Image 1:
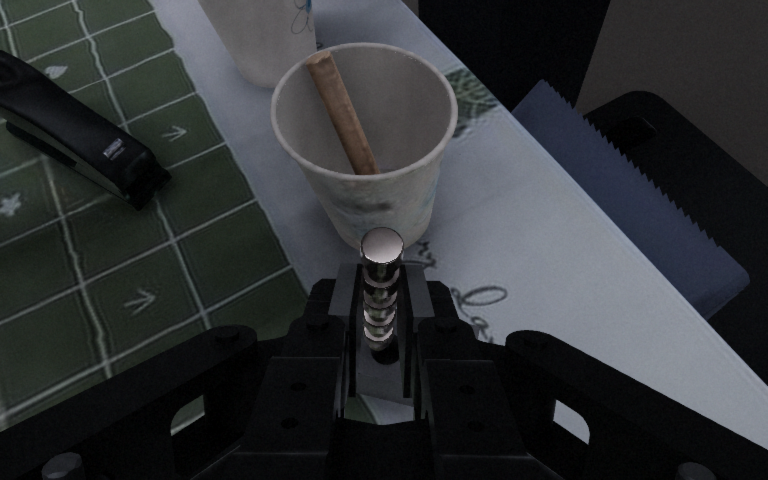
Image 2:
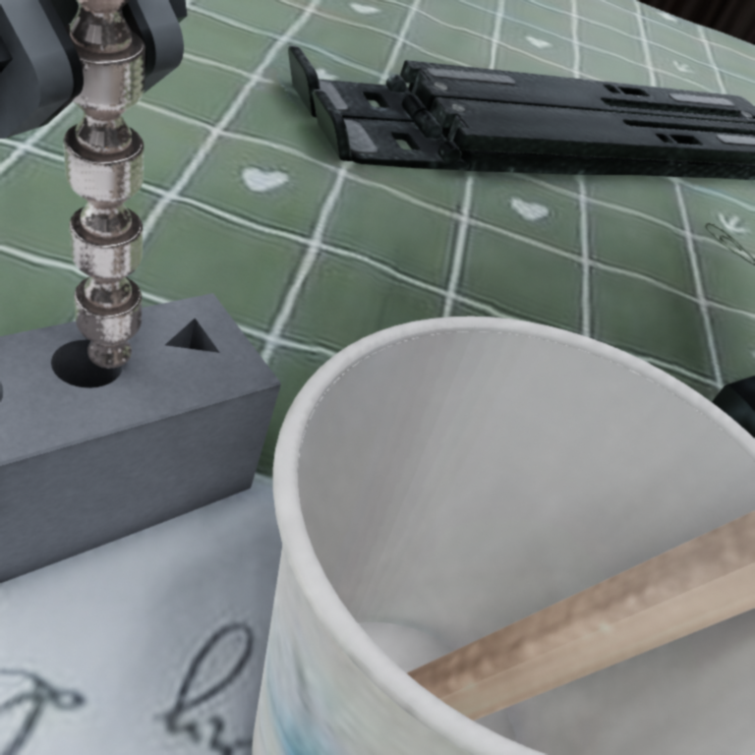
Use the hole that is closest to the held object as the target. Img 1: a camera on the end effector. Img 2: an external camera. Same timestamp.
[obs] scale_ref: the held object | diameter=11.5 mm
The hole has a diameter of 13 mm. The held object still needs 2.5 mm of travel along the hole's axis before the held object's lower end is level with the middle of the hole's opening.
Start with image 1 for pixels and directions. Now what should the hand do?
Tilt the held object's top 5° to the left, pivoting on its leading end. Shift the held object 2.7 mm to the right and 2.8 mm toward the viewer. Then slide it straight in.
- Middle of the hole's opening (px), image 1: (386, 348)
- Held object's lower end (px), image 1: (378, 341)
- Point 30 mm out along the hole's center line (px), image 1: (380, 321)
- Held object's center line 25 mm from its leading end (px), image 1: (379, 318)
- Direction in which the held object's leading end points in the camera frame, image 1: [-0.02, 0.49, 0.87]
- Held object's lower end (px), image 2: (109, 354)
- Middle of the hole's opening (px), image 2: (87, 363)
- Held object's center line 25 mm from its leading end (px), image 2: (107, 254)
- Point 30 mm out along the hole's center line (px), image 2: (96, 236)
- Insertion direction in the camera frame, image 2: [-0.28, 0.70, 0.66]
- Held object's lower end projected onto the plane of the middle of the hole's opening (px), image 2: (109, 363)
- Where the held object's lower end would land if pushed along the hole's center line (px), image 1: (378, 343)
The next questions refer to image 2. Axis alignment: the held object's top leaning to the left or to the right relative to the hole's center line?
Left
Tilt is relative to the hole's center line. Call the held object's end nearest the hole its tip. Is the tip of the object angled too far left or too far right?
Too far right
